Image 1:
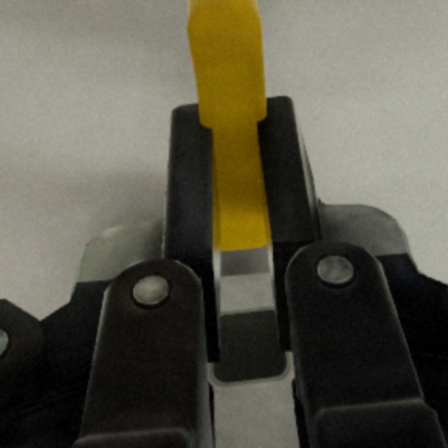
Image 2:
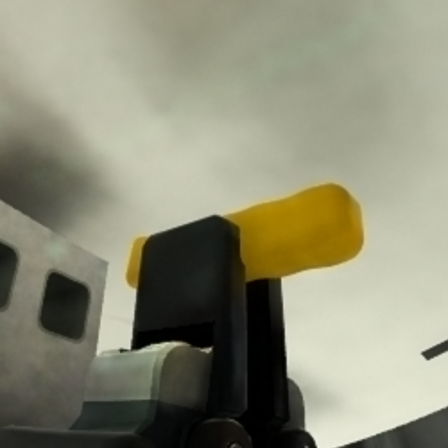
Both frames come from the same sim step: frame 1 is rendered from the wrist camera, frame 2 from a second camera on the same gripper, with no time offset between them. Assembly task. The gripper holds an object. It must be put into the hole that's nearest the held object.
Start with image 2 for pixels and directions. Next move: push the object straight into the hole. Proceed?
Not yet. Swing the object's rear end 2 degrees toward the top of the picture and 2 degrees to the far side, pivoting on its leading end. Shift the object 5.4 mm toward the bottom of the picture and 3.0 mm to the near side. Then guide it straight in.
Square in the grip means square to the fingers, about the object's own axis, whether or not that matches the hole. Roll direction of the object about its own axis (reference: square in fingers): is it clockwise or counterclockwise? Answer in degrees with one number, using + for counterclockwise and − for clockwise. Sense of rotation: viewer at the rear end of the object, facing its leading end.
-2
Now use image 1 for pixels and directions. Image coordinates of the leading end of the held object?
(241, 231)
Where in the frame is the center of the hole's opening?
(248, 344)
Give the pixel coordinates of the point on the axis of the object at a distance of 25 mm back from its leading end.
(232, 131)
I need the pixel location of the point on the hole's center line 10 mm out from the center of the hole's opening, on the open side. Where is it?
(246, 310)
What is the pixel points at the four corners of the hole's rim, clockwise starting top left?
(211, 315), (280, 308), (289, 376), (213, 383)
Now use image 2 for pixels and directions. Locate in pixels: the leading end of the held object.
(139, 269)
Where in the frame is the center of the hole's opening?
(65, 306)
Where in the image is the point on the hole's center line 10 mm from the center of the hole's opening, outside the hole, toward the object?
(91, 302)
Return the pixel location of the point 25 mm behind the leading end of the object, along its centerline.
(229, 250)
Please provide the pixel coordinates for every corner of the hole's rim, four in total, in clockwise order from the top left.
(49, 267), (90, 288), (82, 343), (38, 326)
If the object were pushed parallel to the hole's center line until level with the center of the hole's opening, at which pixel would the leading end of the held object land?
(69, 284)
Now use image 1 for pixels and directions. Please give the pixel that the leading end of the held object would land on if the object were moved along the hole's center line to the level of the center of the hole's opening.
(247, 319)
